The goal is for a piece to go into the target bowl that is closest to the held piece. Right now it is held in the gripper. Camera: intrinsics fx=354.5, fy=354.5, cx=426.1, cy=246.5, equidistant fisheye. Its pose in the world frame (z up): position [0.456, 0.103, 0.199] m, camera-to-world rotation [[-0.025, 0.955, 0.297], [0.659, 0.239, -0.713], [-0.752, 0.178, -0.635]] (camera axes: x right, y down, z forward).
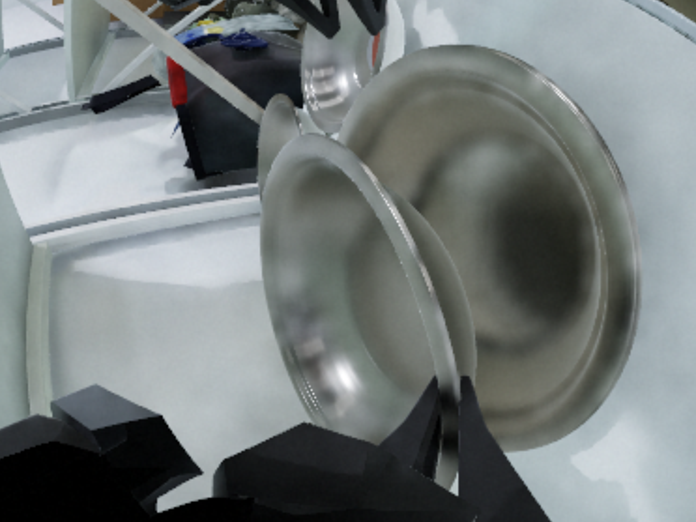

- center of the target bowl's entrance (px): [421, 266]
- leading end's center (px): [398, 309]
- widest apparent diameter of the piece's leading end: 195 px
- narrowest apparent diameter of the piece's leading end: 110 px
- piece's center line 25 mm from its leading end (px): [365, 320]
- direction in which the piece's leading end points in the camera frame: [0.75, -0.17, 0.64]
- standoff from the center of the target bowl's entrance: 6.4 mm
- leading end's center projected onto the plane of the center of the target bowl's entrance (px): [406, 306]

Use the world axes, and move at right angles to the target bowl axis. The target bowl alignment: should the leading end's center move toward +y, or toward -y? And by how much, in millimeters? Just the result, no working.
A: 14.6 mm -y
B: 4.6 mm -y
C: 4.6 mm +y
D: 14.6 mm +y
D

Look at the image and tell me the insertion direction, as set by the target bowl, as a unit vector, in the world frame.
[0.00, 0.00, -1.00]

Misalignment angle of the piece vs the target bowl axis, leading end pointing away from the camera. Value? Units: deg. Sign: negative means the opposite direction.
0.6

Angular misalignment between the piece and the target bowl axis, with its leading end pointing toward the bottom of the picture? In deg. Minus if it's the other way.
0.4

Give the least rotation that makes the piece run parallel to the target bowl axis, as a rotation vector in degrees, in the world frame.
[0, 1, 0]

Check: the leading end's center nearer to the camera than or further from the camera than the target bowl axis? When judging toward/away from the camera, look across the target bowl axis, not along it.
further

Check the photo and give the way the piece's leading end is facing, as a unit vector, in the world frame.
[0.01, -0.01, -1.00]
